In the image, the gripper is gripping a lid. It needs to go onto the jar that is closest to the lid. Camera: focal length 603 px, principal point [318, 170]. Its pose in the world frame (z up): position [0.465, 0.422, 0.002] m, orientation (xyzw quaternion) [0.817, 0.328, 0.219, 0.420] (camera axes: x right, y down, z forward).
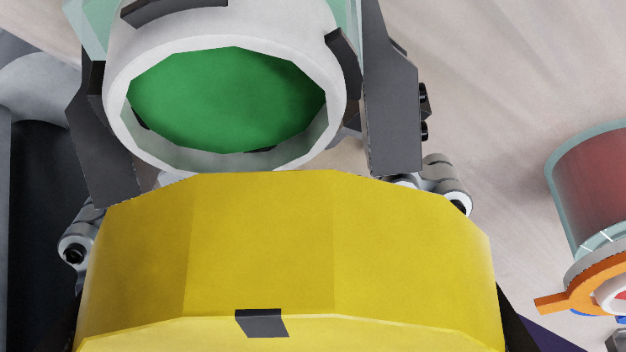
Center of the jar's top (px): [227, 120]
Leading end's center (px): [291, 259]
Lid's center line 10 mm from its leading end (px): [290, 320]
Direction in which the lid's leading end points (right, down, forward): [0.00, -0.87, 0.49]
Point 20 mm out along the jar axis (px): [227, 212]
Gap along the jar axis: 29.5 mm
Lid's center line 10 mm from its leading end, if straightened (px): [295, 318]
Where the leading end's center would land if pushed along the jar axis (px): [282, 119]
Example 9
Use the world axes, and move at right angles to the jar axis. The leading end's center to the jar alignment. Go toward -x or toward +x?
-x
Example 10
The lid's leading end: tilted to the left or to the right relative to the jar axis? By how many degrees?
Right, 4 deg
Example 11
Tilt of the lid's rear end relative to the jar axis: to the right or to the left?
Left
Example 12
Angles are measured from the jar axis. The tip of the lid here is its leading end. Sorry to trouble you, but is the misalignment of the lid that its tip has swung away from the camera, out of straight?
No
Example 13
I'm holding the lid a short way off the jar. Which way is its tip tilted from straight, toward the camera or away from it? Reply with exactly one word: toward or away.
toward
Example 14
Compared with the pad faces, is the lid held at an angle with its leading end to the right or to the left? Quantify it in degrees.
0 deg
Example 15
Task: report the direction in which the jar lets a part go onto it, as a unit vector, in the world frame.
[0.00, 0.00, -1.00]
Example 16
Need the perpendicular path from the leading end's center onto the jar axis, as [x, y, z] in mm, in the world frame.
[-7.6, -7.1, 0.0]
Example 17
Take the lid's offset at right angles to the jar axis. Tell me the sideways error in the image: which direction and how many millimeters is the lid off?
Right, 10.4 mm
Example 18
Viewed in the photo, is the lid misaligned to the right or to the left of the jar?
Right
